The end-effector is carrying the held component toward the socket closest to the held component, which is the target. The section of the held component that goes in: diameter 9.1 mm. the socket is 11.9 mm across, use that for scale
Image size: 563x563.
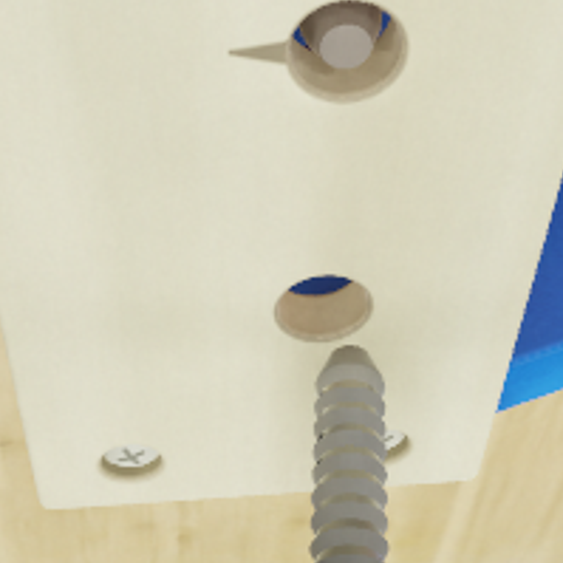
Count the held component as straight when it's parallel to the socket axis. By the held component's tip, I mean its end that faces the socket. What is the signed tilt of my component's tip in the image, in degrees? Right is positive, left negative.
7.1°
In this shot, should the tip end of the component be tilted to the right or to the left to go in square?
It should be tilted to the left.
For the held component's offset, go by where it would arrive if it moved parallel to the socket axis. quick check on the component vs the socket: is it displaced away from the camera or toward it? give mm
away from the camera, 4.5 mm
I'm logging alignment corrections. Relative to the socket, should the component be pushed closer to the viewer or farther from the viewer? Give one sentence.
It should be pushed closer to the viewer.
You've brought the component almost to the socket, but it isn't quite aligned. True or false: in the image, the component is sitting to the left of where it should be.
False
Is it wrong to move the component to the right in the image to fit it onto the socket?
Yes
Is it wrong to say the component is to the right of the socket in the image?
No
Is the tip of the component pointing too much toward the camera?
No
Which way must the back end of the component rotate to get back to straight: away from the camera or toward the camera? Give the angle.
Away from the camera, 2.1°
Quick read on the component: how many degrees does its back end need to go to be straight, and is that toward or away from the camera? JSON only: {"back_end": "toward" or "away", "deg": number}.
{"back_end": "away", "deg": 2.1}
